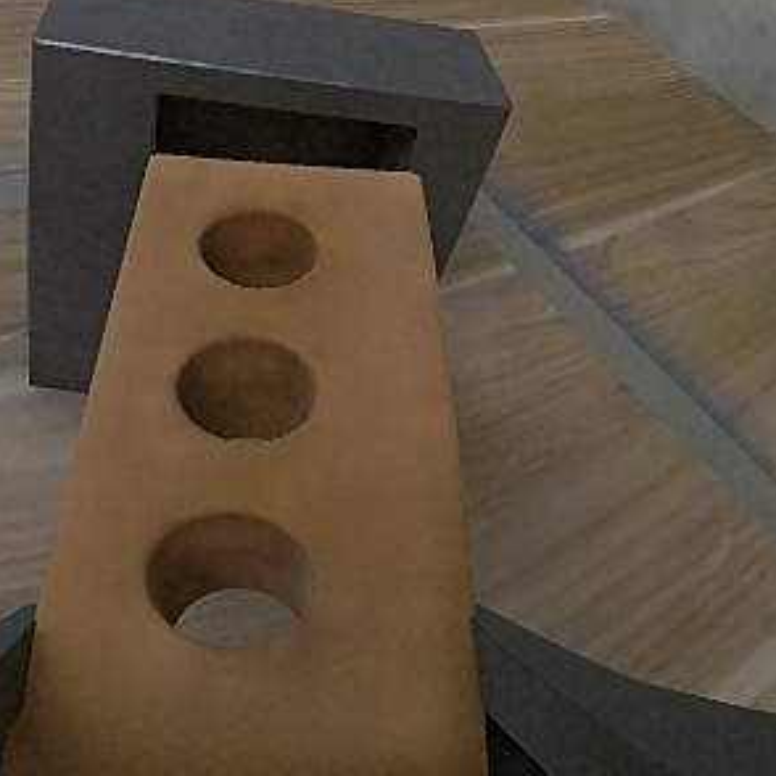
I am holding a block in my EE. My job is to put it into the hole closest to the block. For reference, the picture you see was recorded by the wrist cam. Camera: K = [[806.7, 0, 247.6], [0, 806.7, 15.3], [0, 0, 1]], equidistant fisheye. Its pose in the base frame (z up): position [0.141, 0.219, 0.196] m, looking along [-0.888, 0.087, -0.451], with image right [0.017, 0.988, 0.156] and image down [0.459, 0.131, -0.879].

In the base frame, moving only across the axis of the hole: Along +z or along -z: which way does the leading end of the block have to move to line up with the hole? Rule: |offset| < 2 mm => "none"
-z
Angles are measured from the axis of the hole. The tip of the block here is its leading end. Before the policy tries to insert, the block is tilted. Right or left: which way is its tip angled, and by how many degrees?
Right, 5.5 degrees
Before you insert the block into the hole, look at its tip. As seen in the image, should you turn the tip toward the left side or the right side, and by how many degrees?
The left side, 5.5 degrees
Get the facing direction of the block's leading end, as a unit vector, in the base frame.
[-1.00, 0.09, 0.04]
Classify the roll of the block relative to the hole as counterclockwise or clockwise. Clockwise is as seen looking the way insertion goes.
Counterclockwise
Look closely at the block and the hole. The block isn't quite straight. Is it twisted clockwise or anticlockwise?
anticlockwise
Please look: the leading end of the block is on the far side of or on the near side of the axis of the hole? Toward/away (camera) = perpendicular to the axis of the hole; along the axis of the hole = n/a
Near side
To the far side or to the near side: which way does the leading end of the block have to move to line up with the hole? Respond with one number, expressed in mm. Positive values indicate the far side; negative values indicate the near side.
4
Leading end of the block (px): (285, 221)
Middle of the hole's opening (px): (278, 178)
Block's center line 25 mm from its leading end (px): (279, 320)
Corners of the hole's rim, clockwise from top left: (154, 92), (428, 127), (383, 249), (137, 222)
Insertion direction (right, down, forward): [-0.02, -0.46, 0.89]
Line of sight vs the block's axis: 43.6°
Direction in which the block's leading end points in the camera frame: [0.08, -0.48, 0.87]
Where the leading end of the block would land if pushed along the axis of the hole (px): (281, 163)
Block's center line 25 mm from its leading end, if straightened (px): (293, 317)
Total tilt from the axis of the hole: 5.6°
